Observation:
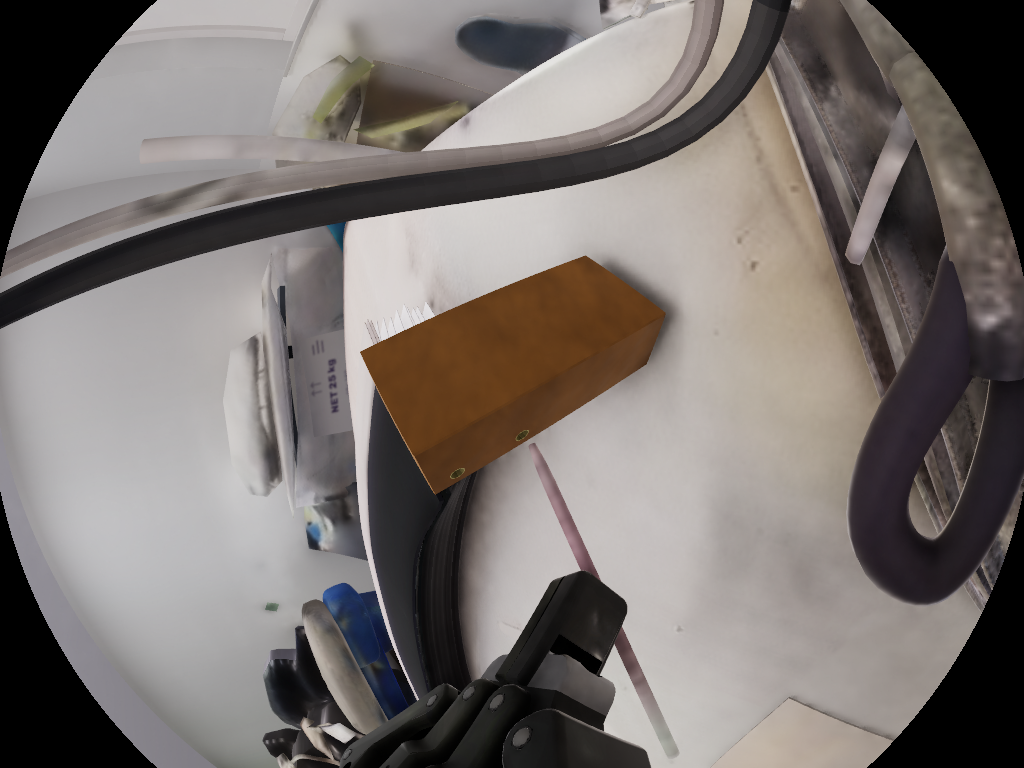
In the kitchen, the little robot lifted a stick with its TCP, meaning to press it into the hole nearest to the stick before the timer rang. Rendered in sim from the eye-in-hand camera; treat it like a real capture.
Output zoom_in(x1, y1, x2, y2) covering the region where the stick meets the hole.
zoom_in(500, 380, 630, 510)
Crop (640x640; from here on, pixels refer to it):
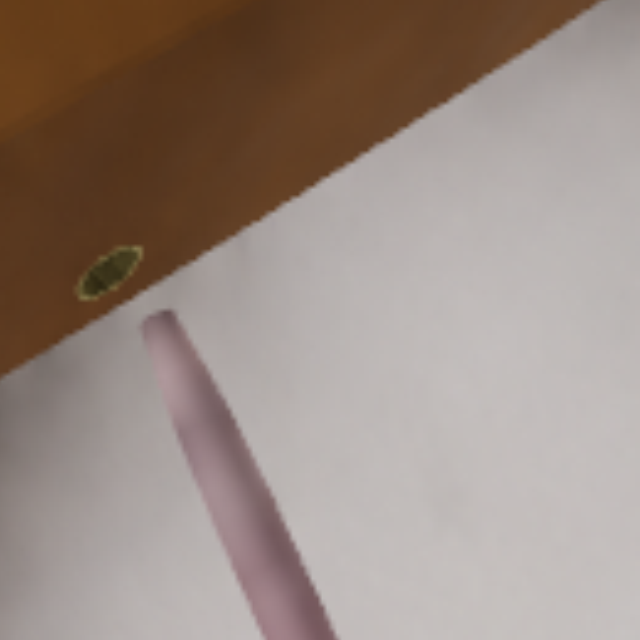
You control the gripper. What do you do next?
Tilt the stick's back end 14 deg right and 3 deg toward the camera, pivoting on its leading end. Move the stick 1 mm left. Then guide it straight in.
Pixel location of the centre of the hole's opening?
[109, 272]
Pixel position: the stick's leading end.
[156, 318]
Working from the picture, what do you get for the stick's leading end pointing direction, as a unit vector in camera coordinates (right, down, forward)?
[-0.37, -0.81, 0.46]
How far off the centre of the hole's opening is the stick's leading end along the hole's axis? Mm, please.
5 mm
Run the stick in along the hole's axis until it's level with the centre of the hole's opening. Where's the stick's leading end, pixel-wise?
[114, 266]
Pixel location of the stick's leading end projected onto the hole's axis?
[150, 324]
